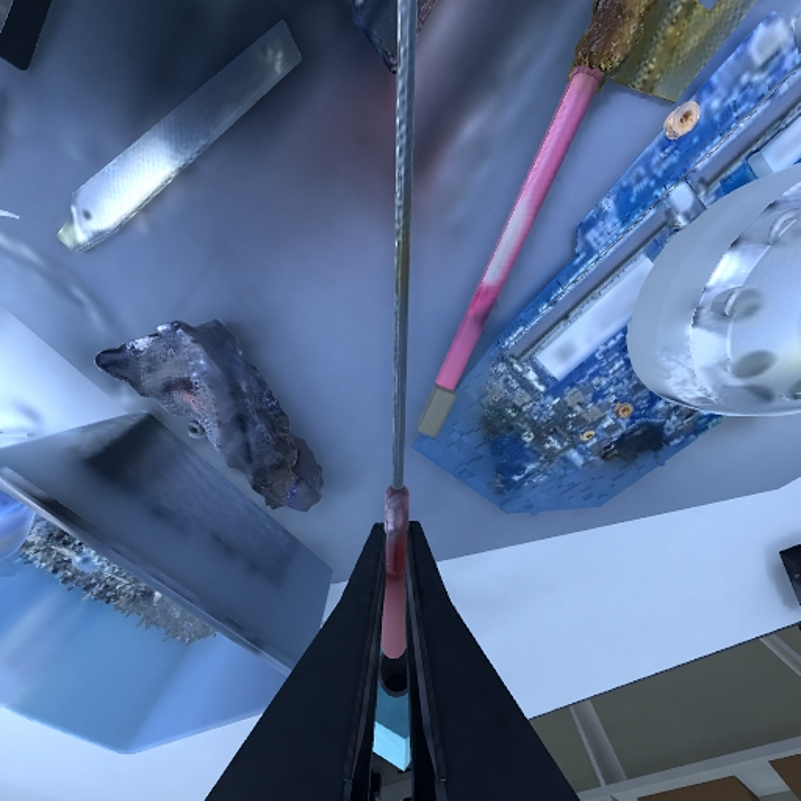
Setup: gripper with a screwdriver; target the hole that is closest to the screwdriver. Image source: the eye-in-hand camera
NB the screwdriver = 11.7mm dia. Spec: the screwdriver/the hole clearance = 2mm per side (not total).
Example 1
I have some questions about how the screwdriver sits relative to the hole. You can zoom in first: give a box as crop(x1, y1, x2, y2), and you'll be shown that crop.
crop(310, 560, 480, 730)
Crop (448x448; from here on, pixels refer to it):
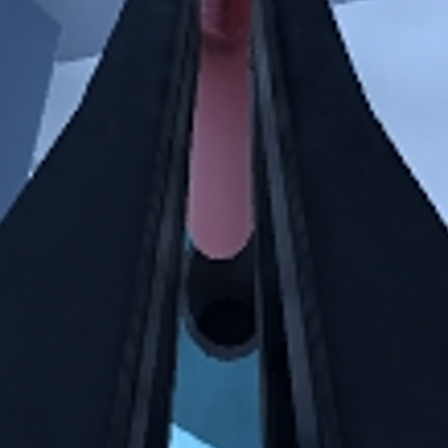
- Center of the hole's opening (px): (228, 283)
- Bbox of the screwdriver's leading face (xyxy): [188, 181, 252, 264]
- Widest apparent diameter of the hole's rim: 118 px
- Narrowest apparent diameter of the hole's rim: 85 px
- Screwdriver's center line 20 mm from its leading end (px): (222, 141)
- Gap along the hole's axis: 23.0 mm
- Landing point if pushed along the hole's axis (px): (219, 298)
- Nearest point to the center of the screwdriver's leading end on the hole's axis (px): (230, 206)
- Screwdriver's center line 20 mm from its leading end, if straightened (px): (221, 144)

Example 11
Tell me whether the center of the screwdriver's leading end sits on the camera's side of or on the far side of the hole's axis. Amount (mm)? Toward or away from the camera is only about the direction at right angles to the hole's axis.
2.0 mm to the camera's side
